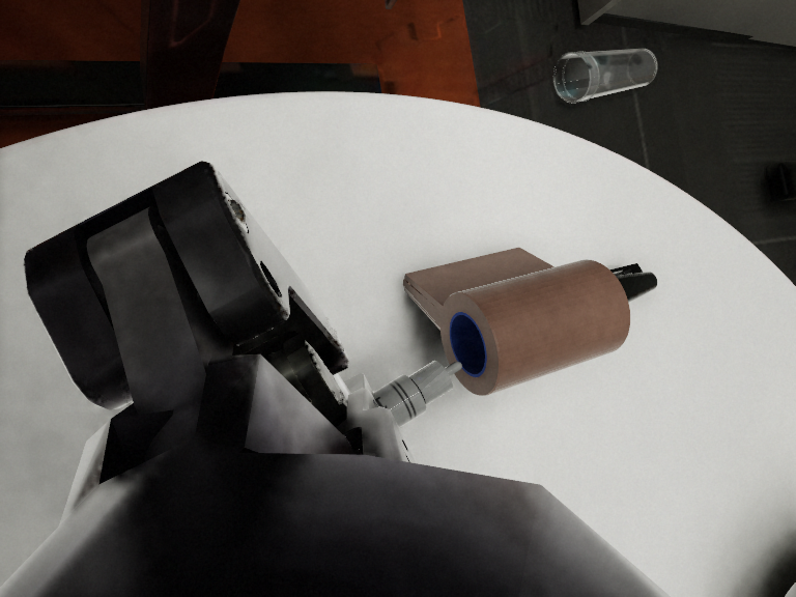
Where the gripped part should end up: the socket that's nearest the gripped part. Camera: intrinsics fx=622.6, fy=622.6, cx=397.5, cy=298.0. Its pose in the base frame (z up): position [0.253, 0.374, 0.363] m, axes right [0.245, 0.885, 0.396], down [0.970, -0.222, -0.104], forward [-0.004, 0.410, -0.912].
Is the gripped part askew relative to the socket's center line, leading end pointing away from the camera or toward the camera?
Toward

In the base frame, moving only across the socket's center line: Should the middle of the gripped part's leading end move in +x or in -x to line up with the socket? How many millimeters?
-x, 4.7 mm

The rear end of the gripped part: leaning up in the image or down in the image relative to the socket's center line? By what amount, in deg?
Down, 14°

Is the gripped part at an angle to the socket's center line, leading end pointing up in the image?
Yes

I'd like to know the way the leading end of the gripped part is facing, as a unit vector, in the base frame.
[-0.25, 0.96, 0.11]

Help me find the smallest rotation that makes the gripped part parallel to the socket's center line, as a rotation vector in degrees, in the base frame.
[-6, 0, -14]

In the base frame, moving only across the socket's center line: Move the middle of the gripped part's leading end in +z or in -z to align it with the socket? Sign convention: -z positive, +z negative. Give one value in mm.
0.8
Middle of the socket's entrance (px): [467, 344]
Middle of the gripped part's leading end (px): [461, 363]
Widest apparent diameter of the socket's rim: 62 px
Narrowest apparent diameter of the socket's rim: 30 px
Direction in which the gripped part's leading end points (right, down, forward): [0.83, -0.47, 0.30]
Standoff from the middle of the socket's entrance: 3.9 mm
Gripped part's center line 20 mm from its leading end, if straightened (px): [400, 382]
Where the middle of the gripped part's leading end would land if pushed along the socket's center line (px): [472, 360]
